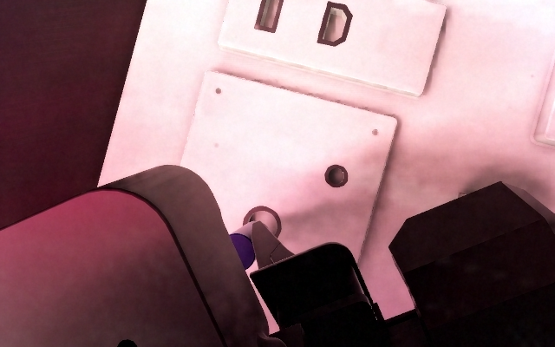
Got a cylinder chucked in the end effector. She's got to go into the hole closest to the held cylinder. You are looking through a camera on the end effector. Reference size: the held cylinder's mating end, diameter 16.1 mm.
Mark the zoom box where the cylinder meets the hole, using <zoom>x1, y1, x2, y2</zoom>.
<zoom>210, 180, 310, 280</zoom>
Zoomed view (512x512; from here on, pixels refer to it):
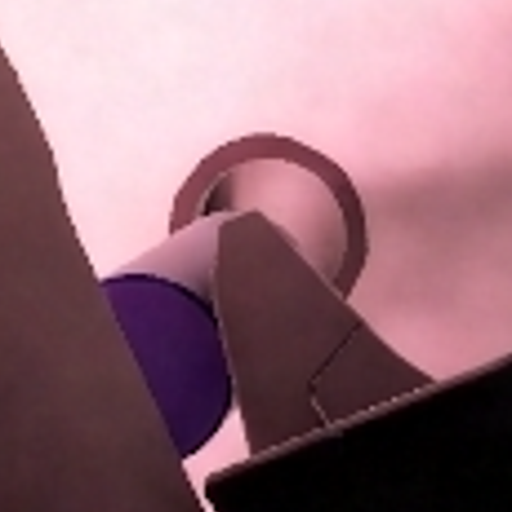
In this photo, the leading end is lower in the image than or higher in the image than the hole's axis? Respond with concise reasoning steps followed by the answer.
Leading end at [236, 288], hole at [268, 236]
Gap along the axis ≈ 17.1 mm
Pushed straight in, it lands at [259, 267]
Its miss has a component of 30.8 px down in the image
Scale that way ≈ 9.13 px/mm
Offset = 30.8 / 9.13 = 3.4 mm
Answer: Lower
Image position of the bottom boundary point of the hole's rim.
[268, 315]
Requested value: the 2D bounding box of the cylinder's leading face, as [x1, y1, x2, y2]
[158, 210, 314, 366]
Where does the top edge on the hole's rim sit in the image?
[268, 158]
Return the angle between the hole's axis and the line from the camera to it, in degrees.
10 deg
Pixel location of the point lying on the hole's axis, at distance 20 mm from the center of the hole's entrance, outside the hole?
[240, 259]
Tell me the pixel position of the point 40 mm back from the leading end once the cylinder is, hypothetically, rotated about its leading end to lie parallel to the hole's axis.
[164, 352]
